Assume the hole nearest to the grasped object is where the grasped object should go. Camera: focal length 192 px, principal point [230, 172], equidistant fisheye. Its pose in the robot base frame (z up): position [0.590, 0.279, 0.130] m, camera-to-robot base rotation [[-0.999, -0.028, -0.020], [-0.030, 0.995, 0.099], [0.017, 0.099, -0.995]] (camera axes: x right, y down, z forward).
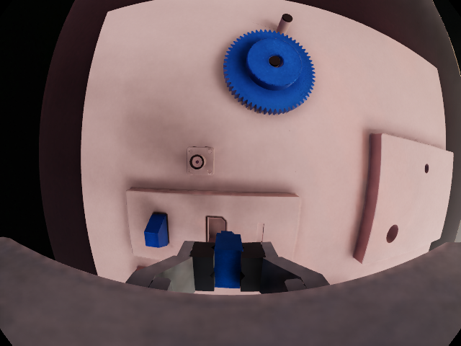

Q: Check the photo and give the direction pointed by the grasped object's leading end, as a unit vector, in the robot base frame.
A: [-0.01, -0.01, -1.00]
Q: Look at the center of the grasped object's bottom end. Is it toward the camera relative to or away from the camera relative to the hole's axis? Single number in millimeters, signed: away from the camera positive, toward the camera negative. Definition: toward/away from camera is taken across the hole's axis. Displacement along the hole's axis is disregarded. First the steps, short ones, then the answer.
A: Leading end at [227, 244], hole at [216, 232]
Gap along the axis ≈ 17.9 mm
Pushed straight in, it lands at [227, 231]
Its miss has a component of 1.0 px toward the camera
Scale that way ≈ 1.41 px/mm
Offset = 1.0 / 1.41 = 0.7 mm
=> -0.7
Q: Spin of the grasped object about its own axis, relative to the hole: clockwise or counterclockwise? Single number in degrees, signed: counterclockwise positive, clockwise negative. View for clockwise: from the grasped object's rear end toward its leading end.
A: -2
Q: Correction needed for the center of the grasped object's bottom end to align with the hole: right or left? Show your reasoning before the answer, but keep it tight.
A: Leading end at [227, 244], hole at [216, 232]
Gap along the axis ≈ 17.9 mm
Pushed straight in, it lands at [227, 231]
Its miss has a component of 11.1 px right
Scale that way ≈ 1.56 px/mm
Offset = 11.1 / 1.56 = 7.1 mm
=> left
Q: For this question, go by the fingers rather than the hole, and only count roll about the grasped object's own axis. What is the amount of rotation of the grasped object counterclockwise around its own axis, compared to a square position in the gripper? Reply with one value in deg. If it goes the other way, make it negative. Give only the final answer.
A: -3
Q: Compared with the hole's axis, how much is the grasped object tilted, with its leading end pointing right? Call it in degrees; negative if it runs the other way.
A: 0
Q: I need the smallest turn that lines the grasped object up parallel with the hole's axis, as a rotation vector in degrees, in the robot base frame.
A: [0, 0, 0]
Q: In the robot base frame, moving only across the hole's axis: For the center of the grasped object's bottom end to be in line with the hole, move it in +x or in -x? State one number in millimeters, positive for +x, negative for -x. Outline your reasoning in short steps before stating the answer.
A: Move right ≈ -7.1 mm, along [-1.00, 0.04, 0.00]
Move away from the camera ≈ 0.7 mm, along [0.04, 1.00, 0.00]
x: -7.1 × -1.0 + 0.7 × 0.04 = 7.1 mm
=> +7.1
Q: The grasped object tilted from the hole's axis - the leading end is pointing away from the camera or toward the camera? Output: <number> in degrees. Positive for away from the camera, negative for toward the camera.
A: 0
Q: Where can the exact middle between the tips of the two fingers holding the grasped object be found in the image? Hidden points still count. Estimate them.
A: [227, 253]
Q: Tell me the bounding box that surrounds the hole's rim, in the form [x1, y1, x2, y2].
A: [207, 217, 225, 245]
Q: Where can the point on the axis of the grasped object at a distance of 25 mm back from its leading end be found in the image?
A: [227, 270]
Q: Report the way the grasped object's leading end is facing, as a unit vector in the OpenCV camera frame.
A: [-0.01, -0.11, 0.99]
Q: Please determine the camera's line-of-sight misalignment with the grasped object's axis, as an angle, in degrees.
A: 28°
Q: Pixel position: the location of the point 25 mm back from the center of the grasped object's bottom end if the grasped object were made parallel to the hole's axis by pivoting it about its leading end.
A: [227, 269]
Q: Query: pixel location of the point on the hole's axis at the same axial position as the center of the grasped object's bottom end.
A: [214, 244]
